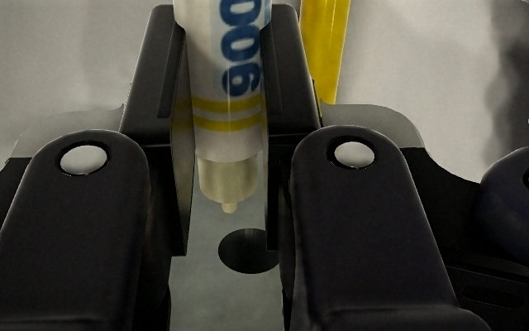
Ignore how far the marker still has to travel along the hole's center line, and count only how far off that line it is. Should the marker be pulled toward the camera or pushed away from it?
pushed

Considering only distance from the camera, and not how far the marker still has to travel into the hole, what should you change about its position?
Move it farther from the camera

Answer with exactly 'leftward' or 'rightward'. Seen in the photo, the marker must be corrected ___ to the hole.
rightward

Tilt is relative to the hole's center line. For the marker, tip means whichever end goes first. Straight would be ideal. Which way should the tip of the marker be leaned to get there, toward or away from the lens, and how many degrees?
Toward the lens, 5°
